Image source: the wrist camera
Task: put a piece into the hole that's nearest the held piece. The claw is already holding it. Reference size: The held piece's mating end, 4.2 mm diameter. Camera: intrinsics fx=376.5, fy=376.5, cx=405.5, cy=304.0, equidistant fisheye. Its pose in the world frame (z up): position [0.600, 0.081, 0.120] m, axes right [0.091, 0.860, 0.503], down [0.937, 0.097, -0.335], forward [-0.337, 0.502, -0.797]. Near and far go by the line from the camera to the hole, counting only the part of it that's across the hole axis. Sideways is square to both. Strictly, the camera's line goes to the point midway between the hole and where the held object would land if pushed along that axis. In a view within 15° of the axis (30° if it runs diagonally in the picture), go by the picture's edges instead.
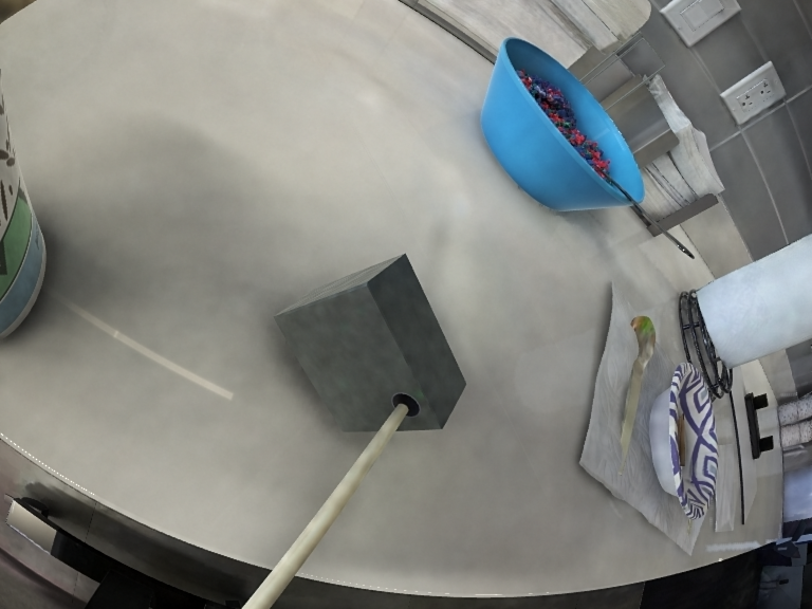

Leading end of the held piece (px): (404,406)
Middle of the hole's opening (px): (405,405)
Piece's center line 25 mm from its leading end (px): (357,473)
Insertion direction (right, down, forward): [0.43, -0.44, 0.79]

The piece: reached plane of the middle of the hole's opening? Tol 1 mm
Yes
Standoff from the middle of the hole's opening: 1 mm
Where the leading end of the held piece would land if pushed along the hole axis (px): (405,404)
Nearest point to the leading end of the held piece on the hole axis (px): (404,406)

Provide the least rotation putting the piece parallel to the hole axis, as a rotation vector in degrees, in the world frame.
[-7, -8, -4]

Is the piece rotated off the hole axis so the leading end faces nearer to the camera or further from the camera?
Nearer

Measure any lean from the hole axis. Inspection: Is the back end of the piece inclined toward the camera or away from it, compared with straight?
The back end is inclined 11° away from the camera.

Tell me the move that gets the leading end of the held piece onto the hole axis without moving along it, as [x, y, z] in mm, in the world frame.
[0.1, 0.1, 0.0]

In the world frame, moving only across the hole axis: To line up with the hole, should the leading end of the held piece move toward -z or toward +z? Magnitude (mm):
0 mm
